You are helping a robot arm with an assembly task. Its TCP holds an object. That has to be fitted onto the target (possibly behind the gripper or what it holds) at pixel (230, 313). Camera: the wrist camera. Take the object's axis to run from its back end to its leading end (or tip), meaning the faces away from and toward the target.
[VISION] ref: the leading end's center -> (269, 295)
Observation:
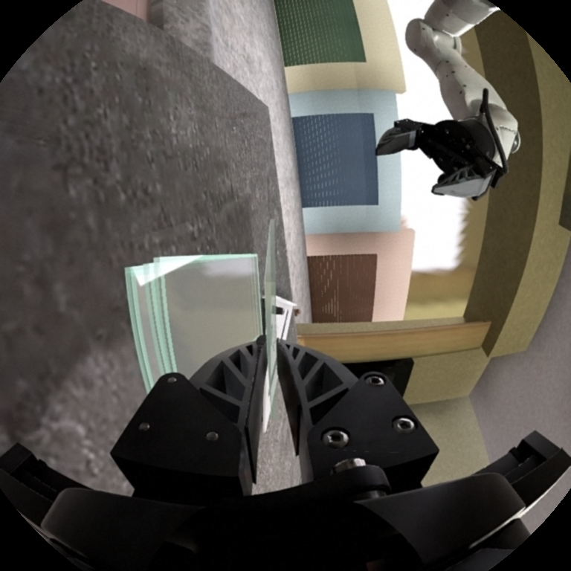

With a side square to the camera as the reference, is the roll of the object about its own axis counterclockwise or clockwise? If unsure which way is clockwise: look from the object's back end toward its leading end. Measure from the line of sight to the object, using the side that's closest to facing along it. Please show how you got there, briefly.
Across its leading end, its midline runs from (268, 235) to (271, 343)
Square to the camera, that would run from (269, 236) to (270, 354)
So it's rolled about 26° counterclockwise
Answer: counterclockwise
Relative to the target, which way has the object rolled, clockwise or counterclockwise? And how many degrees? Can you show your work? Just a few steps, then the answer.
Across its leading end, its midline runs from (268, 235) to (271, 343)
Matched to the target, that would run from (268, 234) to (270, 351)
So it's rolled about 17° counterclockwise
Answer: counterclockwise, 17 degrees
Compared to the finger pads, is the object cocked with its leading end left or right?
left
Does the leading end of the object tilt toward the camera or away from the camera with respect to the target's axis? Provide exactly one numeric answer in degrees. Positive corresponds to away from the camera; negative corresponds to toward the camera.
-13
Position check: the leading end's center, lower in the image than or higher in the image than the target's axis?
higher
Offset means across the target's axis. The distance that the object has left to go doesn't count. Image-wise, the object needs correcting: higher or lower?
Lower
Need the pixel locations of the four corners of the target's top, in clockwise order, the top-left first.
(155, 254), (257, 253), (263, 336), (186, 425)
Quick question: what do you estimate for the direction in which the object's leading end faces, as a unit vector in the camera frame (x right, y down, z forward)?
[-1.00, 0.01, -0.05]
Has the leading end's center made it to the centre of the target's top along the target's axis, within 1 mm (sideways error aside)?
no
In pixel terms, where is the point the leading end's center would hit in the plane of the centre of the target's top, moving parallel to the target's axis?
(230, 295)
